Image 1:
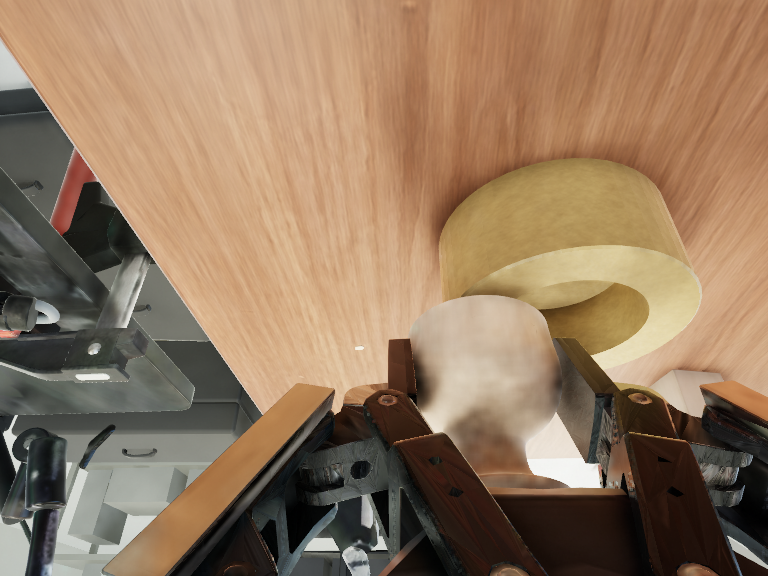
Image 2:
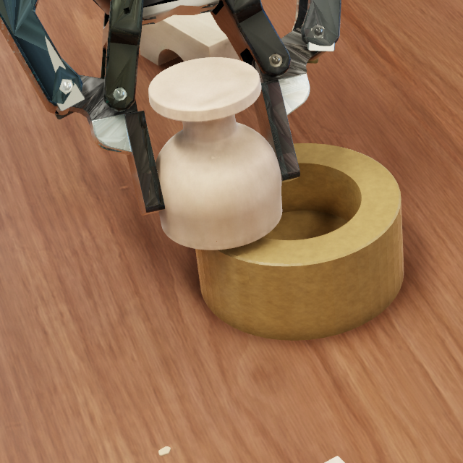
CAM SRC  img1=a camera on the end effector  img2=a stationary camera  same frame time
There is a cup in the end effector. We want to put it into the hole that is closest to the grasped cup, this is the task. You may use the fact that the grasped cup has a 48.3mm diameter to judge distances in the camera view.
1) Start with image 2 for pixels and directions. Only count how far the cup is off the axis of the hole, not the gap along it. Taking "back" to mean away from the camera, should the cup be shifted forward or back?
back

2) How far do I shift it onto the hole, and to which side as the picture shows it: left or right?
28.5 mm to the right

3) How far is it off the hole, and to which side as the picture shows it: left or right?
28.5 mm to the left

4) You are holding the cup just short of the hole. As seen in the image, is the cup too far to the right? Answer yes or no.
No

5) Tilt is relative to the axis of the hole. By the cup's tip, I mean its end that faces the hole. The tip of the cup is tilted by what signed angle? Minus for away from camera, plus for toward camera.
+3°

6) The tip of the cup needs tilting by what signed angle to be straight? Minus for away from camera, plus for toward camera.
-3°
